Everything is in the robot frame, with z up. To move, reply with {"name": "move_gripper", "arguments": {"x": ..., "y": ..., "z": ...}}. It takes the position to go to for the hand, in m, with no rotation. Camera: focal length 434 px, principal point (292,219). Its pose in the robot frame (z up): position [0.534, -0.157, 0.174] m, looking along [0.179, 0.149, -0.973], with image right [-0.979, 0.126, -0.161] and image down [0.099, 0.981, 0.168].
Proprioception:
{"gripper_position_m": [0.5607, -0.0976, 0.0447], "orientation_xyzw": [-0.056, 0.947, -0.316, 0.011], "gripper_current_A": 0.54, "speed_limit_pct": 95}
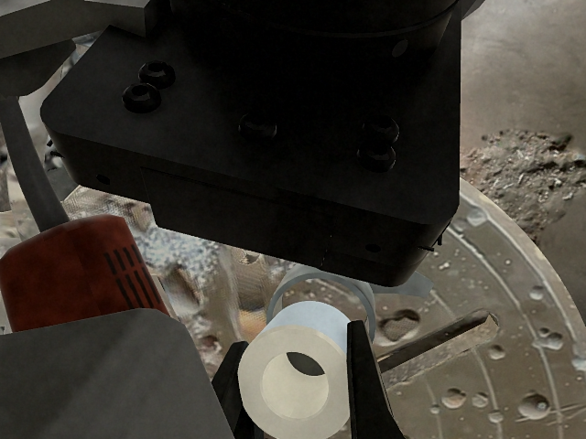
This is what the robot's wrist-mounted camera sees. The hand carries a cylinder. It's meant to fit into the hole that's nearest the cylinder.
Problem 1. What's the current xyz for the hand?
[0.5607, -0.0976, 0.0447]

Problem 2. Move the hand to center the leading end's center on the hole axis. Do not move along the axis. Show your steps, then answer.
Now at [0.5607, -0.0976, 0.0447]
Move by [-0.0030, -0.0069, 0.0000]
x: 0.5607 - 0.0030 = 0.5577
y: -0.0976 - 0.0069 = -0.1045
z: 0.0447 + 0.0000 = 0.0447
So: {"name": "move_gripper", "arguments": {"x": 0.5577, "y": -0.1045, "z": 0.0447}}

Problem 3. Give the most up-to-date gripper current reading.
0.54 A

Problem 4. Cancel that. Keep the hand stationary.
{"name": "move_gripper", "arguments": {"x": 0.5607, "y": -0.0976, "z": 0.0447}}
